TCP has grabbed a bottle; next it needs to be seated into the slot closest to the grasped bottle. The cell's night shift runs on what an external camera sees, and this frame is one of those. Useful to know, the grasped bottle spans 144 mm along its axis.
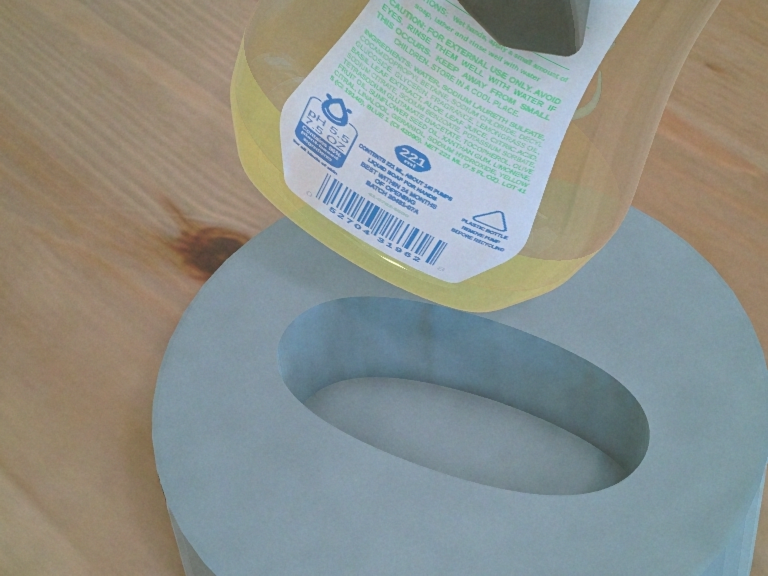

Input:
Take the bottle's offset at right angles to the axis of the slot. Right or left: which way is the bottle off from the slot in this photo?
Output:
It's off to the left.
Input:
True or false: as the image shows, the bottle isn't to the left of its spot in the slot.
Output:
False
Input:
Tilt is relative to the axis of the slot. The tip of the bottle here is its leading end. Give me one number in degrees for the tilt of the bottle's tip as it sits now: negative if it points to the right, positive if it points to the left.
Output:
+19°
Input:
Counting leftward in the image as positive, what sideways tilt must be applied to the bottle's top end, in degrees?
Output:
19°
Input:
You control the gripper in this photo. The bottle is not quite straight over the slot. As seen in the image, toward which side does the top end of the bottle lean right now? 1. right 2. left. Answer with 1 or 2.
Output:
1
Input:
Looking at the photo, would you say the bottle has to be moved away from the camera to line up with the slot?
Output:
No
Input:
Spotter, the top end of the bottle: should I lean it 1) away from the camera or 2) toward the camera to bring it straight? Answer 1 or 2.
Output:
1
